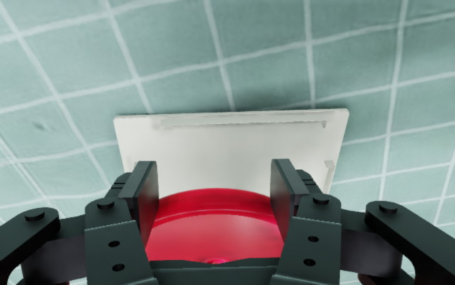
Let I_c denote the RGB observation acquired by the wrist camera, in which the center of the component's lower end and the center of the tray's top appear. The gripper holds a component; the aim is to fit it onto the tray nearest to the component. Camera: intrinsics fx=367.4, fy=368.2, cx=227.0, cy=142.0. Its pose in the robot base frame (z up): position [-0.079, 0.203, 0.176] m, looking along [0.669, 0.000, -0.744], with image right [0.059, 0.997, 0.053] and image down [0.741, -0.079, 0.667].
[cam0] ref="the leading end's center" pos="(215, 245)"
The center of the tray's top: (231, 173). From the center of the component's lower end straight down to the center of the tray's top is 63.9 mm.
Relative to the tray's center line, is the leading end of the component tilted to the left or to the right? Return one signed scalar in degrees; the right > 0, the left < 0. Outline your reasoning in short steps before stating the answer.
Leading end at (215, 245)
10 mm back along its center line: (215, 262)
If it were straight, that would be at (215, 262)
The difference has a component of 0.4 px to the left
At about 1.98 px/mm, that's 0.4 / 1.98 = 0.2 mm
Its rear end leans asin(0.2 / 10) = 1° that way, so its leading end points to the right
Answer: 1

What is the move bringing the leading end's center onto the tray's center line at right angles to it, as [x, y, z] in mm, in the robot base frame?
[14.0, 11.5, 0.0]

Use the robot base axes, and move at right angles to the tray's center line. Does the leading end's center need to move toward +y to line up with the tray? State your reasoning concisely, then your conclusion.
Move to the right ≈ 11.9 mm, along [0.03, 1.00, 0.00]
Move further from the camera ≈ 13.7 mm, along [1.00, -0.03, 0.00]
y: 11.9 × 1.0 + 13.7 × -0.03 = 11.5 mm
Answer: Yes

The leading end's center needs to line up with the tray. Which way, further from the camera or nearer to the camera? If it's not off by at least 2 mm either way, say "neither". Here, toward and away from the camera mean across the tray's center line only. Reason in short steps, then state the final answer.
Leading end at (215, 245), tray at (231, 173)
Gap along the axis ≈ 63.9 mm
Pushed straight on, it lands at (212, 159)
Its miss has a component of 14.4 px nearer to the camera
Scale that way ≈ 1.05 px/mm
Offset = 14.4 / 1.05 = 13.7 mm
Answer: Further

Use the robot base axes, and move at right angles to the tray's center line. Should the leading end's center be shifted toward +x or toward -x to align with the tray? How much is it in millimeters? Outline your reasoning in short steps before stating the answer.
Move to the right ≈ 11.9 mm, along [0.03, 1.00, 0.00]
Move further from the camera ≈ 13.7 mm, along [1.00, -0.03, 0.00]
x: 11.9 × 0.03 + 13.7 × 1.0 = 14.1 mm
Answer: 14.1 mm +x

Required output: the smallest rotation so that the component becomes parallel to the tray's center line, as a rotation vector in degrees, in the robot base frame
[-1, -1, 0]

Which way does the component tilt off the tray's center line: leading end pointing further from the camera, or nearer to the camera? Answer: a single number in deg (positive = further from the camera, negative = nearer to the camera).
-1

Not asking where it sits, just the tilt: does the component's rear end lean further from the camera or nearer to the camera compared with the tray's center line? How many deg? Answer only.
1 degree further

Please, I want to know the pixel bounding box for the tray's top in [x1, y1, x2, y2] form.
[107, 110, 353, 222]

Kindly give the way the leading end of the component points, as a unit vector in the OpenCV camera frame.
[-0.03, -0.68, 0.73]

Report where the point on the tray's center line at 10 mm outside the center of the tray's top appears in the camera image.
(232, 184)

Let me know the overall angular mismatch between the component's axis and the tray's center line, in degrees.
2
